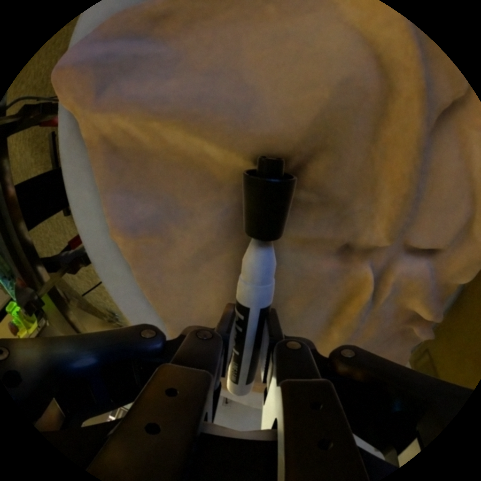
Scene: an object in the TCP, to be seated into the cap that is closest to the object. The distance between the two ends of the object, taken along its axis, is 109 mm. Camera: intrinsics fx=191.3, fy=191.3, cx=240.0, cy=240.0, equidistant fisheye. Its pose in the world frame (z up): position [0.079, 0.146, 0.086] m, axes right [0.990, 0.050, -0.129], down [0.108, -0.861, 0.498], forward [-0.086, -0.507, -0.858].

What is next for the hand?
Swing the object's back end 15° further from the camera, pivoting on its leading end. Then guide it straight in.
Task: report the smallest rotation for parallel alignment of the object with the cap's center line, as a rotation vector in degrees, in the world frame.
[15, 0, 0]
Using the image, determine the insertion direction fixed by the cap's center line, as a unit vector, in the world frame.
[0.00, 1.00, 0.01]
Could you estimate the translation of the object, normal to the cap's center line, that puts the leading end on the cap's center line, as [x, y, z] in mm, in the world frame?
[0.2, 0.0, 0.1]
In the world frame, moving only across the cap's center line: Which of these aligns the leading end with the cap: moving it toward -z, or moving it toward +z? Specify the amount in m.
+z, 0.0001 m
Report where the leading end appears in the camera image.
(262, 238)
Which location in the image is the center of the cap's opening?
(263, 231)
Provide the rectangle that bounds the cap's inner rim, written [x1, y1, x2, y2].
[245, 223, 281, 240]
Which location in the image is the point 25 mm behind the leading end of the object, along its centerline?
(255, 291)
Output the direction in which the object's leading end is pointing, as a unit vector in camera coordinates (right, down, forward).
[0.09, -0.96, -0.28]
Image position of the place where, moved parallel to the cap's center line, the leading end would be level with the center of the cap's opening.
(263, 231)
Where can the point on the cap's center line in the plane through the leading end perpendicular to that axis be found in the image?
(262, 238)
